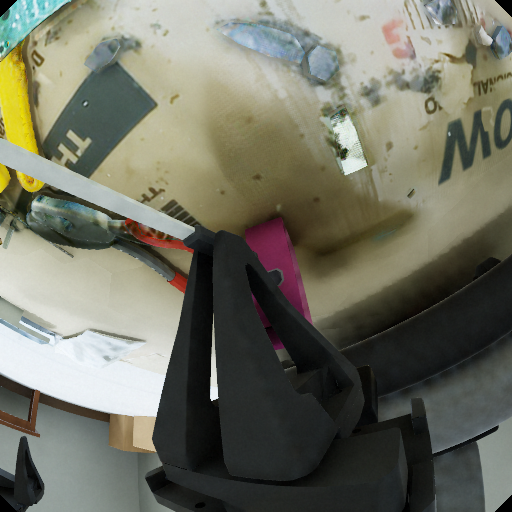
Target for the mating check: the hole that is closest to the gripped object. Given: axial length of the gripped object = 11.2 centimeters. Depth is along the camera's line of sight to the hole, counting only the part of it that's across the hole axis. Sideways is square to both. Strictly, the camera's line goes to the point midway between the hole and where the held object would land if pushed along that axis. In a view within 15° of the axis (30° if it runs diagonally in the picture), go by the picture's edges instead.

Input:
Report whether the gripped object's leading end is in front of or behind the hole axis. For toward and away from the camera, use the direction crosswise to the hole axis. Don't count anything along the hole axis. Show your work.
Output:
Leading end at [251, 261], hole at [269, 279]
Gap along the axis ≈ 20.3 mm
Pushed straight in, it lands at [266, 283]
Its miss has a component of 2.0 px toward the viewer
Scale that way ≈ 1.5 px/mm
Offset = 2.0 / 1.5 = 1.3 mm
Answer: In front
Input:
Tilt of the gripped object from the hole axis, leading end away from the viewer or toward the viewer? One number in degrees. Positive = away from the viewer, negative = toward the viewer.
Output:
11
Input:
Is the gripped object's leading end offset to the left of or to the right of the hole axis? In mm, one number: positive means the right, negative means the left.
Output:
-2.8
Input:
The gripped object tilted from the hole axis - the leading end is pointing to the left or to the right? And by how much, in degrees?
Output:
20° right
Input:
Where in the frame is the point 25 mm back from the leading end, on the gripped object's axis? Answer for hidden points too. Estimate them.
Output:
[214, 245]
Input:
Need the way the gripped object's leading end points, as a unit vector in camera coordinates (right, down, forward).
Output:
[0.57, 0.26, 0.78]
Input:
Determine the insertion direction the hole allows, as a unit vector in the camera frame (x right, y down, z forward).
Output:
[0.37, 0.60, 0.71]
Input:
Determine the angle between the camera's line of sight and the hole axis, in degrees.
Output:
38
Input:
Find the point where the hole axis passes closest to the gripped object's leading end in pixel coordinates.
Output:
[255, 256]
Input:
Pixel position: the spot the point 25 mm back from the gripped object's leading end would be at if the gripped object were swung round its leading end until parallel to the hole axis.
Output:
[227, 223]
